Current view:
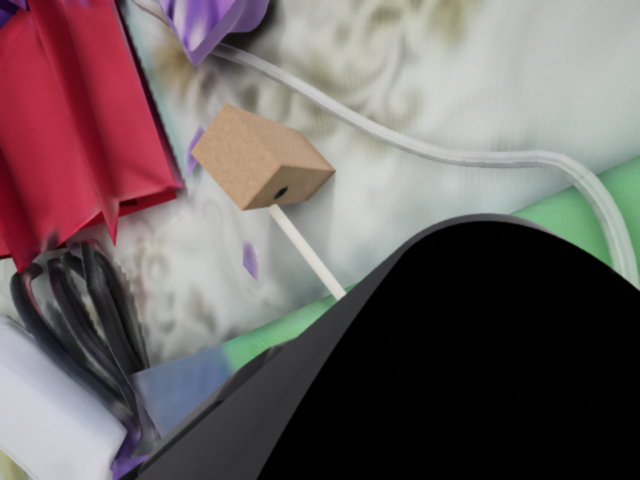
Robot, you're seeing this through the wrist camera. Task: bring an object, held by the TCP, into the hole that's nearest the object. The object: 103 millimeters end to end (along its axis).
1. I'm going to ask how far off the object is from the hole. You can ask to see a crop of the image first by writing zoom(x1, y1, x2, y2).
zoom(220, 170, 340, 290)
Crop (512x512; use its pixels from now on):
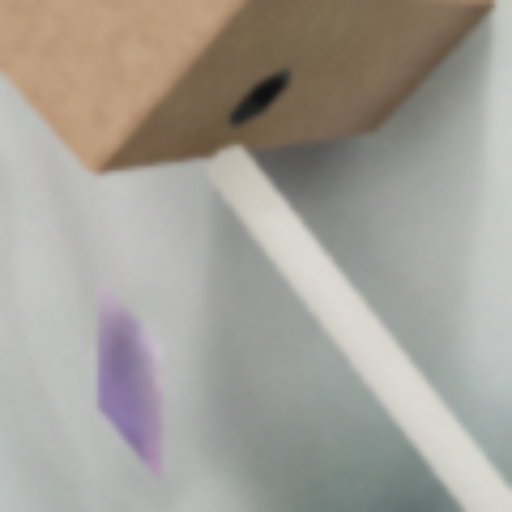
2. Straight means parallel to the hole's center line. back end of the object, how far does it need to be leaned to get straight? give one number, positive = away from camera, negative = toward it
+9°
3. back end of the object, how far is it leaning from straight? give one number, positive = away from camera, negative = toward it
-9°
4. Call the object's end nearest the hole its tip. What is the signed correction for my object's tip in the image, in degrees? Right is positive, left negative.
-3°
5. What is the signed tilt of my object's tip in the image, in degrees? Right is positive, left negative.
3°
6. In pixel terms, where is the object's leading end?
(223, 159)
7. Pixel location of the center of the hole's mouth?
(260, 98)
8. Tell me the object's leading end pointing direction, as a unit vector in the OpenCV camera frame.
[-0.60, -0.76, 0.25]
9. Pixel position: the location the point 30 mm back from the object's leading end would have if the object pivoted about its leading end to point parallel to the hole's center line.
(460, 426)
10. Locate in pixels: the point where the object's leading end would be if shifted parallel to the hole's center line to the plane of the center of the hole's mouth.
(209, 144)
